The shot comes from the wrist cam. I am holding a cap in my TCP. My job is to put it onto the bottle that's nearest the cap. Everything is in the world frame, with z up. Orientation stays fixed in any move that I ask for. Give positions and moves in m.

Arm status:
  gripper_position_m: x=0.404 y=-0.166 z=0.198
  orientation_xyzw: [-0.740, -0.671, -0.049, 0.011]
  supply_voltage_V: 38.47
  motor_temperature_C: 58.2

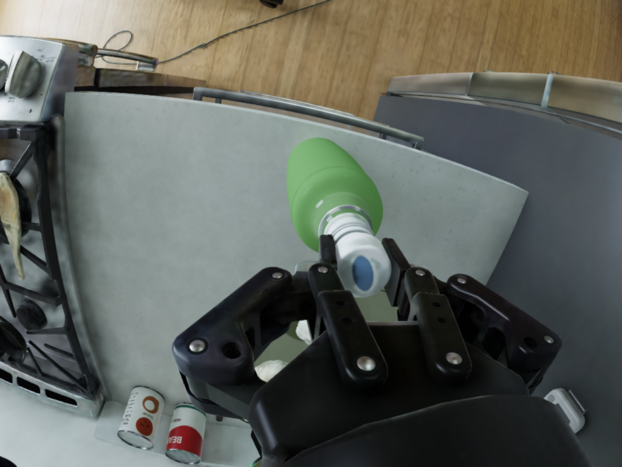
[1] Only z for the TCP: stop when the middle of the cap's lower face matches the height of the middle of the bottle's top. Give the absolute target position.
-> x=0.404 y=-0.166 z=0.194

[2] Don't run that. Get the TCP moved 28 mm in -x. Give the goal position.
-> x=0.376 y=-0.166 z=0.198
